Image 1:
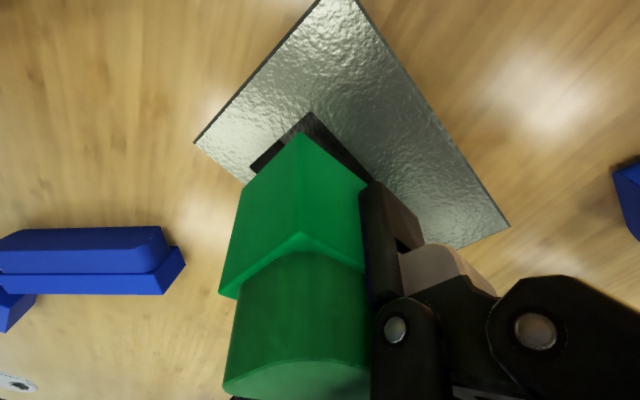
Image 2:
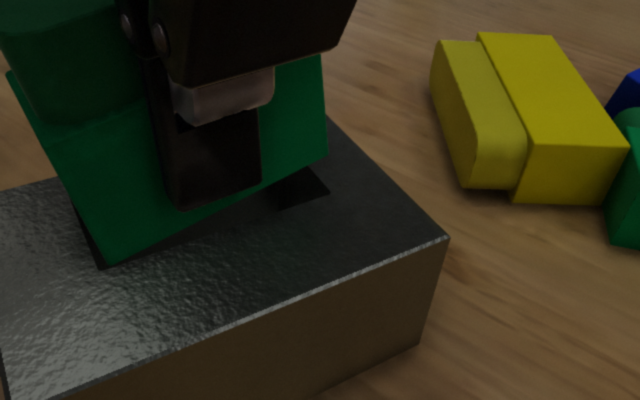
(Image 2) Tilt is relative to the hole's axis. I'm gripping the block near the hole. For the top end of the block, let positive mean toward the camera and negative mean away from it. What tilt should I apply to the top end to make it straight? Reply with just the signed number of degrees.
-4

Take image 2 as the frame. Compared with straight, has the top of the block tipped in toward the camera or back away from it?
It has tipped 4 degrees in toward the camera.

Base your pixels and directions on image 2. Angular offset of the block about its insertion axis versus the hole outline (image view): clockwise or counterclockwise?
counterclockwise

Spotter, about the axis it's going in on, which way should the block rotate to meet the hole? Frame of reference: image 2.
Clockwise

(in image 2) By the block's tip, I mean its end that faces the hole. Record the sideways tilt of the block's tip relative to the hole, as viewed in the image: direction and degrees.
Right, 9°

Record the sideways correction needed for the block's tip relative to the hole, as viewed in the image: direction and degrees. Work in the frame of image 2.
Left, 9°

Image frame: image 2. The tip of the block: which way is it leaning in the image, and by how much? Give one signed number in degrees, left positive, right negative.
-9°
